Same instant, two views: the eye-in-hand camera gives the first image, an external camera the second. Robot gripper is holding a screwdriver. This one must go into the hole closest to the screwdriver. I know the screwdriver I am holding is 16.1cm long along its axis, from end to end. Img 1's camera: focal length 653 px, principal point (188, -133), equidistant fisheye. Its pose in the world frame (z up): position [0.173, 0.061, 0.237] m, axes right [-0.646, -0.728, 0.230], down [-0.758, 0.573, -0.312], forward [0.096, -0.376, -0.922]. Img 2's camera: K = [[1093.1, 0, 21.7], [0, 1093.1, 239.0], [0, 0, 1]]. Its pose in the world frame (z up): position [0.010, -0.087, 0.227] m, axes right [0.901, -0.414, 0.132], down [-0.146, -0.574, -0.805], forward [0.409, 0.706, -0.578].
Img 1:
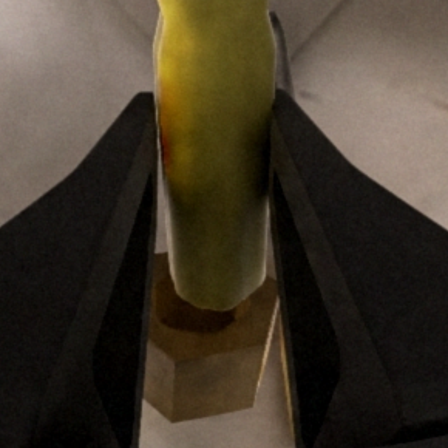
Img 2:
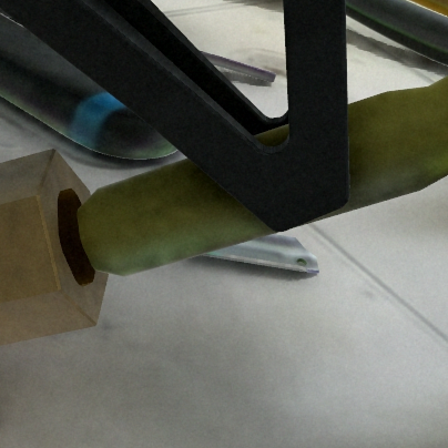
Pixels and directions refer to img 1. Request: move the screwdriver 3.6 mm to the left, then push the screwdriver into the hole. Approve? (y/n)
No. Tilt the screwdriver's tail end 4 degrees to the right and 3 degrees further from the camera, pivoting on its leading end. Then make that move, and slide it straight in.
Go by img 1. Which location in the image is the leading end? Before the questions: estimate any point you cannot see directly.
(218, 289)
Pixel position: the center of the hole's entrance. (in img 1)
(200, 298)
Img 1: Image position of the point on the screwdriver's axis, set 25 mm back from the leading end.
(217, 212)
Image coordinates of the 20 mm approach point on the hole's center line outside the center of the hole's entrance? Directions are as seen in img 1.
(205, 236)
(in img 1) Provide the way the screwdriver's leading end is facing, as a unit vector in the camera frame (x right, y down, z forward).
[0.03, 0.97, 0.26]
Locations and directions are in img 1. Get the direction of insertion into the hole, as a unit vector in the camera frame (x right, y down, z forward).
[-0.04, 0.98, 0.21]
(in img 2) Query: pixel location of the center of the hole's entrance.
(76, 236)
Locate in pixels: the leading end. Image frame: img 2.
(85, 239)
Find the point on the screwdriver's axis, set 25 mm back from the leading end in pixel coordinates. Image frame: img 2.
(204, 203)
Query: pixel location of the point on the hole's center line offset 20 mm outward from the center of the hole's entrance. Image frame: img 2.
(169, 214)
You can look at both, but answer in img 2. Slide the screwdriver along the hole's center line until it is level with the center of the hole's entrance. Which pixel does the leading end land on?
(72, 242)
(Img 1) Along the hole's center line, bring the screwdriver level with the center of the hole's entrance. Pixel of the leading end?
(217, 298)
